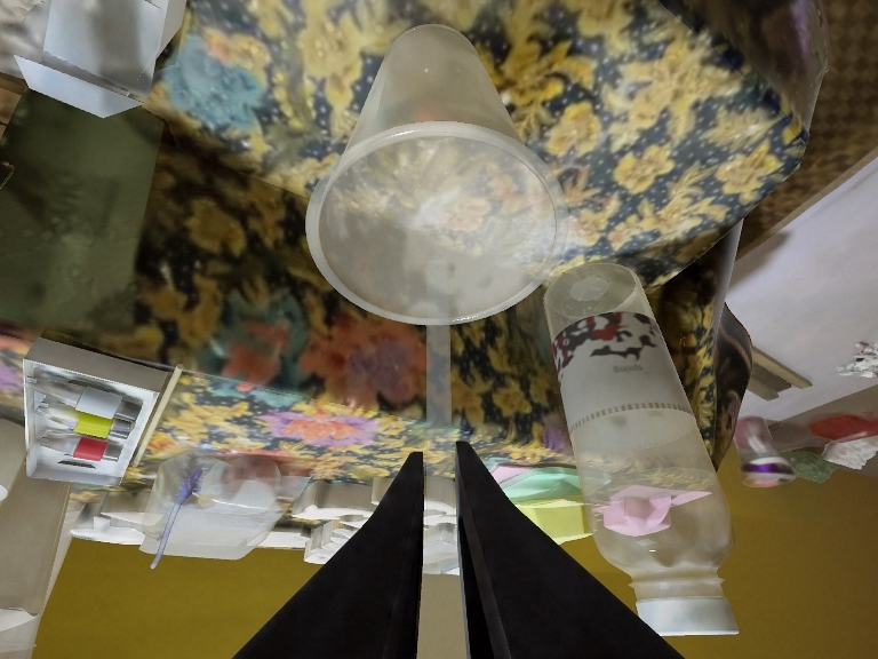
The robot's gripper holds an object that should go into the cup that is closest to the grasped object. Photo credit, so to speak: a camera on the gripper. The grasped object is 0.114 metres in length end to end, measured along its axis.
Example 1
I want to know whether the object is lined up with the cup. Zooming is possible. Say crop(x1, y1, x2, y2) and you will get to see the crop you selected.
crop(260, 0, 660, 400)
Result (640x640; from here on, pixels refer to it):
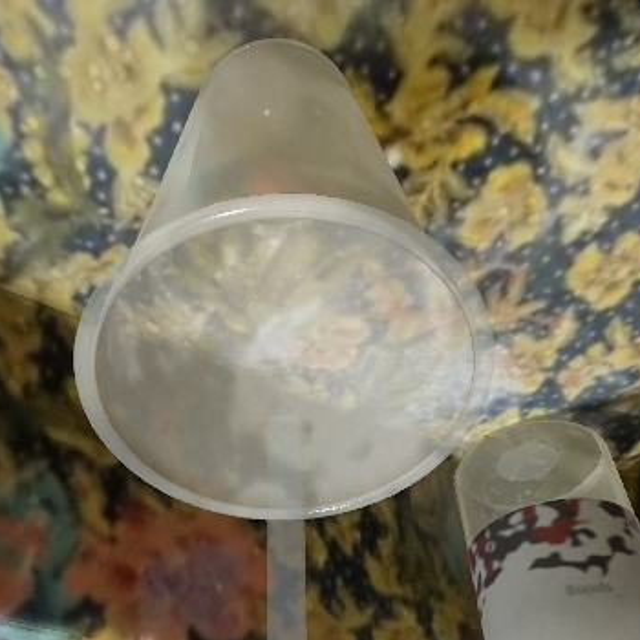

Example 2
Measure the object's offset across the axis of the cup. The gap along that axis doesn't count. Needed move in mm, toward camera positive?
3.0 mm

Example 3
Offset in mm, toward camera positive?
-3.0 mm

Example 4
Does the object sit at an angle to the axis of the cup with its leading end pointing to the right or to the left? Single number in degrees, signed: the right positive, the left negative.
1

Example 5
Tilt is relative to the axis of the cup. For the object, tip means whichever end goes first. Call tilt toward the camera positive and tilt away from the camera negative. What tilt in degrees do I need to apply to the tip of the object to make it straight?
-14°

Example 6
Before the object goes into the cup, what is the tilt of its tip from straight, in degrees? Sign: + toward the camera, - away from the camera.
+14°
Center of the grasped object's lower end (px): [284, 415]
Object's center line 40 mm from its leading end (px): [287, 605]
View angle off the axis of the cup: 43°
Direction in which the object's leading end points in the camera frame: [-0.01, -0.92, 0.38]
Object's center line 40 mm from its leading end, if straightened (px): [290, 582]
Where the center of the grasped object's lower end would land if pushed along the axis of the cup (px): [284, 409]
